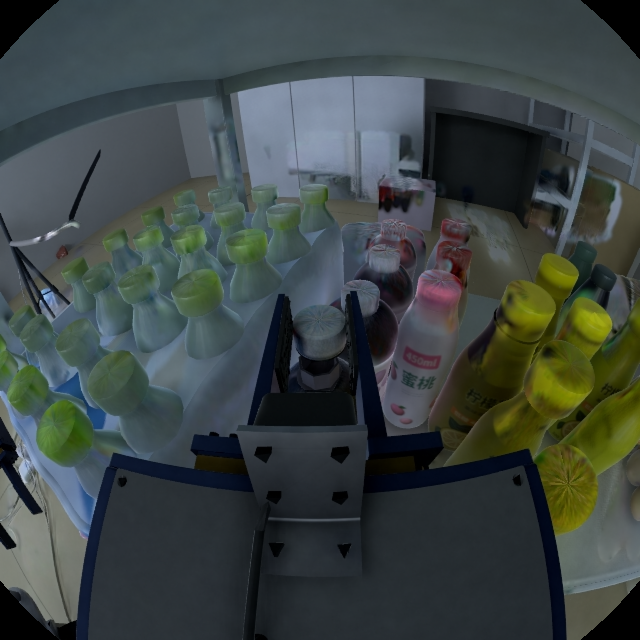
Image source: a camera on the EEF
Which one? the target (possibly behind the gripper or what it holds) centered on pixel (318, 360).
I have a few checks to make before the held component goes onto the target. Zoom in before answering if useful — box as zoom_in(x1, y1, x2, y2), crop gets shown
zoom_in(260, 300, 360, 400)
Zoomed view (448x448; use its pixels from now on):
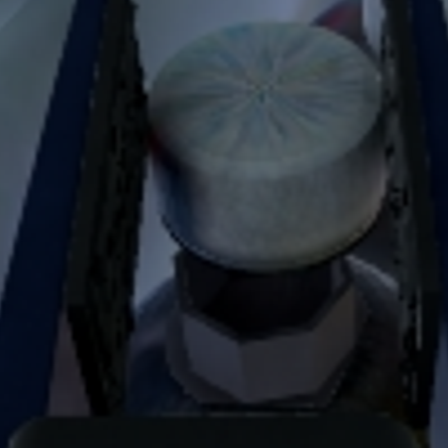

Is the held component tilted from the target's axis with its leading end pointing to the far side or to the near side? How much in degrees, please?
0 degrees

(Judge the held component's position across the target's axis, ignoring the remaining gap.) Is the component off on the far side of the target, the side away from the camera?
Yes

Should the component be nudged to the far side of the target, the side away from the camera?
No
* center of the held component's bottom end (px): [272, 188]
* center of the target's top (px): [261, 269]
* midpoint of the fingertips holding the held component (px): [262, 50]
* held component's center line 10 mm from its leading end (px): [266, 136]
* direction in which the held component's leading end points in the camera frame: [0.07, 0.74, 0.67]
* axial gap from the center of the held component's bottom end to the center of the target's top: 0.0115 m
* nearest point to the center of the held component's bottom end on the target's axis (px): [255, 215]
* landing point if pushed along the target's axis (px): [276, 242]
